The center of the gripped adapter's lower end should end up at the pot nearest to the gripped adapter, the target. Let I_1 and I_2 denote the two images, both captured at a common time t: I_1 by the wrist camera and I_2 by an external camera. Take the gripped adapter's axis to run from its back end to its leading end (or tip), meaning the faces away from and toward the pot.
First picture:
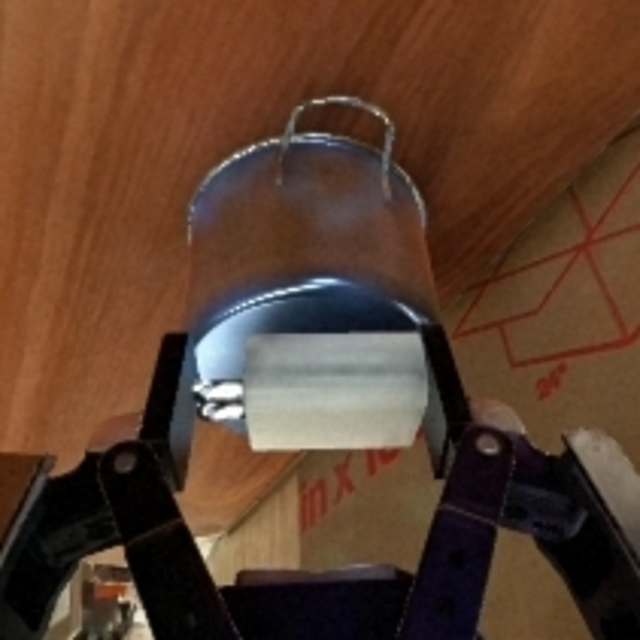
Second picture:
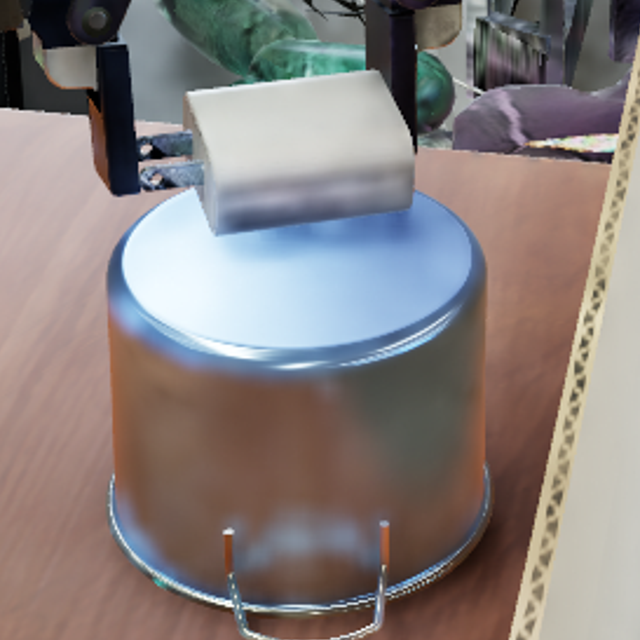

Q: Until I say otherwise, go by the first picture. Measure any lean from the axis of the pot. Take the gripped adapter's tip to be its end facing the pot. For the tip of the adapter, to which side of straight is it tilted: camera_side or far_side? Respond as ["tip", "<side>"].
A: ["tip", "camera_side"]
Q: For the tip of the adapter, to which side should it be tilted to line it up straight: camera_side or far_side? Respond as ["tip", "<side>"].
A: ["tip", "far_side"]
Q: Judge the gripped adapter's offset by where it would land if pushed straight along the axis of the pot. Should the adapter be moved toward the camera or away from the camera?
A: away from the camera
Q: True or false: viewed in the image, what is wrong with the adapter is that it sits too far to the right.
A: True
